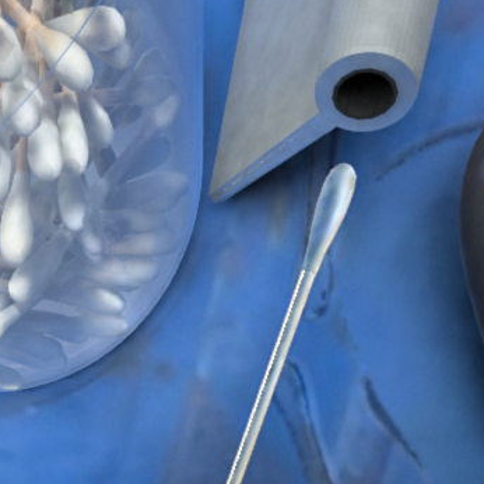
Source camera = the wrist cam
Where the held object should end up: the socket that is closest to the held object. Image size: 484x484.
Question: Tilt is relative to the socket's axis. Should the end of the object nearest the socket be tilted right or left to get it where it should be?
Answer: left
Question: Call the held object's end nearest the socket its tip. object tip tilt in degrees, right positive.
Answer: 8
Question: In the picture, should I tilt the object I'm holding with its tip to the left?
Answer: Yes
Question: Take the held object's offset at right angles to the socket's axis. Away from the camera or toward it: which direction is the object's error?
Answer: Away from the camera.
